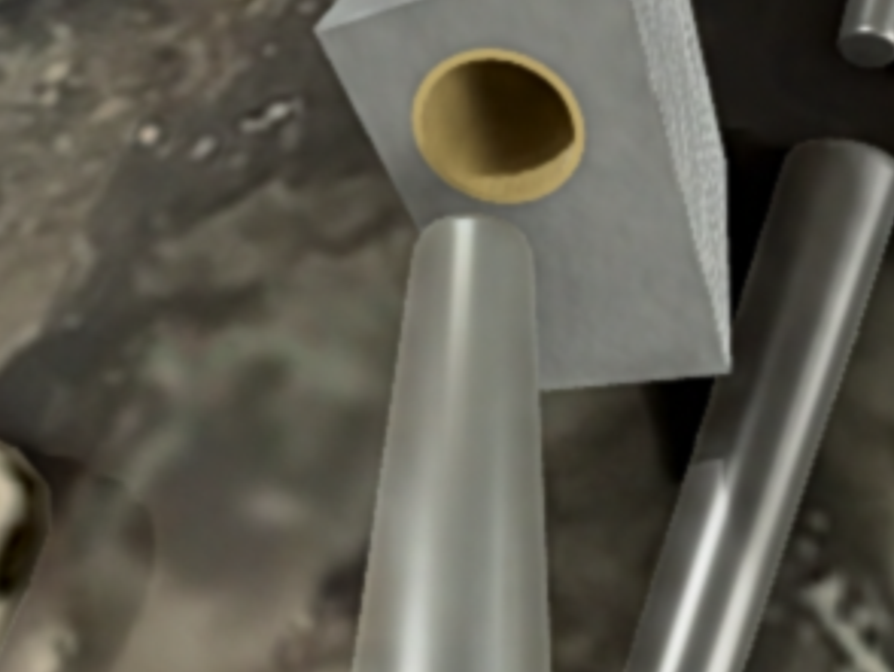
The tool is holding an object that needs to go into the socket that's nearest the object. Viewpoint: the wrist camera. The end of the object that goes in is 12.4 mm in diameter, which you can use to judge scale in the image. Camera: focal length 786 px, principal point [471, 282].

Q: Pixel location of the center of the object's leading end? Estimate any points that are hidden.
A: [473, 248]

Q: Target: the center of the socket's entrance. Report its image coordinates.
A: [496, 131]

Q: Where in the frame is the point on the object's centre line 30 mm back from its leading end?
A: [455, 603]

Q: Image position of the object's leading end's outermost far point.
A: [458, 282]

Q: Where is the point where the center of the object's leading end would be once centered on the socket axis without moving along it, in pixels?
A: [474, 189]

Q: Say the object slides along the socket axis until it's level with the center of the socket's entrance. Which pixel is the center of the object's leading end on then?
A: [493, 188]

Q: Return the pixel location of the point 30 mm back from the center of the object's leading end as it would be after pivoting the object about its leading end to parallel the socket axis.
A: [365, 558]

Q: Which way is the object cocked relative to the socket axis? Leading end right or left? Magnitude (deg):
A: Left, 13°

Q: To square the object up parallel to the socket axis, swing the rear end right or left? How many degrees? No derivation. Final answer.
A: Left, 13°

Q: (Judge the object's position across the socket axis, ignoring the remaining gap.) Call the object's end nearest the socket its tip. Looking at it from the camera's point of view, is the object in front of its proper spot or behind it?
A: behind

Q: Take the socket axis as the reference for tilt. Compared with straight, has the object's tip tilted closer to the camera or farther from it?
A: Closer to the camera.

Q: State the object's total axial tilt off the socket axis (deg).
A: 15°
